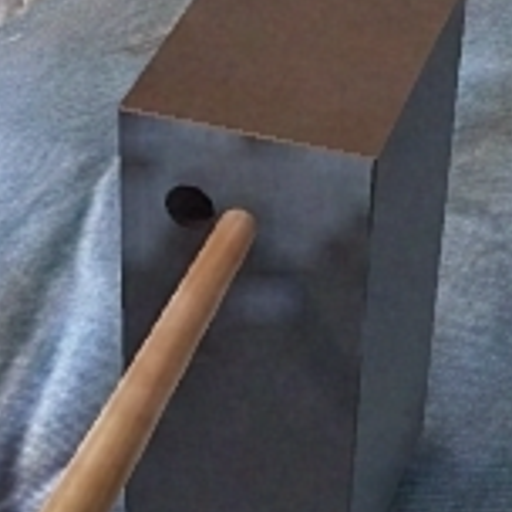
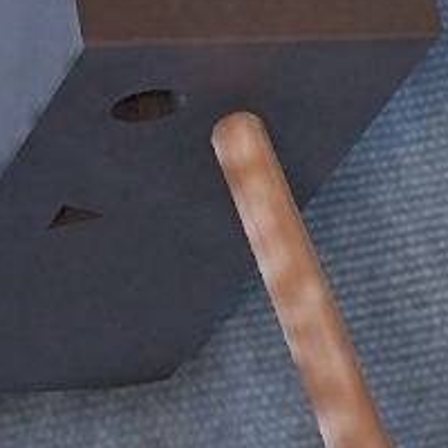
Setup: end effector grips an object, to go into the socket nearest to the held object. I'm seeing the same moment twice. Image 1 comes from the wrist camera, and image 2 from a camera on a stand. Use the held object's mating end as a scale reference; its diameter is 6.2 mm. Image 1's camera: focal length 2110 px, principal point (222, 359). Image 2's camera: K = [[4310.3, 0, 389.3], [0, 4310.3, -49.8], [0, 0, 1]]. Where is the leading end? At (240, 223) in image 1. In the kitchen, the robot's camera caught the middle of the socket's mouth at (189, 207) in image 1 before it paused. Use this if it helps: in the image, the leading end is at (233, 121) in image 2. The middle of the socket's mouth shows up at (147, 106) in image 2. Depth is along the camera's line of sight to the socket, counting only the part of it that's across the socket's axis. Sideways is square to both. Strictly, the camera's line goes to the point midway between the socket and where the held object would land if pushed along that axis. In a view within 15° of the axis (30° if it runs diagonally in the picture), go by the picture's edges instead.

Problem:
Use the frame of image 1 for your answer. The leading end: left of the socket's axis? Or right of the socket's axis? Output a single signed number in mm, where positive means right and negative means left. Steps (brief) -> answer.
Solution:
Leading end at (240, 223), socket at (189, 207)
Gap along the axis ≈ 2.6 mm
Pushed straight in, it lands at (245, 214)
Its miss has a component of 51.4 px right
Scale that way ≈ 6.66 px/mm
Offset = 51.4 / 6.66 = 7.7 mm
So: 7.7

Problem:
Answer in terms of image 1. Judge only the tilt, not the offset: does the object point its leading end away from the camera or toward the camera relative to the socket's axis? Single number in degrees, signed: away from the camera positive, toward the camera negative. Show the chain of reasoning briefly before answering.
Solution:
If it were straight, the object would be seen about 39° from end-on
It's seen about 27° from end-on
Its back end leans 39 - 27 = 12° toward the camera, so its leading end points away from the camera
So: 12

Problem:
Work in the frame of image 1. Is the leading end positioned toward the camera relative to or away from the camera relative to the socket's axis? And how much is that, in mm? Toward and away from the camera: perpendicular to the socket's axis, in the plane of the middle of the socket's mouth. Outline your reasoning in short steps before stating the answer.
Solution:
Image 1: leading end at (240, 223), socket at (189, 207)
Image 2: leading end at (233, 121), socket at (147, 106)
Let g be the gap along the axis, d the offset away from image 1's camera, and s the offset to the right in image 1
s ≈ 7.7 mm
In image 1 it looks -1.9 mm out along the axis: 0.63 g + 0.77 d - 0.01 s = -1.9
In image 2 it looks 3.3 mm out along the axis: 0.92 g + 0.28 d + 0.28 s = 3.3
Solving: g = 2.6 mm, d = -4.5 mm
So: Toward, 4.5 mm

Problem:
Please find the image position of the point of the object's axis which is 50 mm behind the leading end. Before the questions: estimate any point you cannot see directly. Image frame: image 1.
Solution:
(153, 376)

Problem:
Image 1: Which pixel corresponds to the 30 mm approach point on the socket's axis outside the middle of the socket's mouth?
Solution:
(119, 323)

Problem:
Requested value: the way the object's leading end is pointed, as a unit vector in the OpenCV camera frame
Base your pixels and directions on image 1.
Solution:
[0.23, -0.45, 0.86]

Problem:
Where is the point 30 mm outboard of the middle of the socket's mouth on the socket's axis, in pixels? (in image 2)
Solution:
(196, 372)

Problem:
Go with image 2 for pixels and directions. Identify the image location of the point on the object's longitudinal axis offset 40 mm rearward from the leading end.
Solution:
(357, 440)

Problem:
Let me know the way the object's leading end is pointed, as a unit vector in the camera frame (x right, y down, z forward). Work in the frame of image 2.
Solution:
[-0.33, -0.78, 0.53]

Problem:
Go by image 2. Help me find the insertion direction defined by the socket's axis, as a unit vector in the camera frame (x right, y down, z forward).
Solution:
[-0.19, -0.89, 0.42]

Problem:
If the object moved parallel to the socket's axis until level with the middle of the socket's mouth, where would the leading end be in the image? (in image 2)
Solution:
(229, 99)

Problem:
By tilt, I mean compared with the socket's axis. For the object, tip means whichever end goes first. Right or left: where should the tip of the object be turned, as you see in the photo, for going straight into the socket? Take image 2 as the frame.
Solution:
right
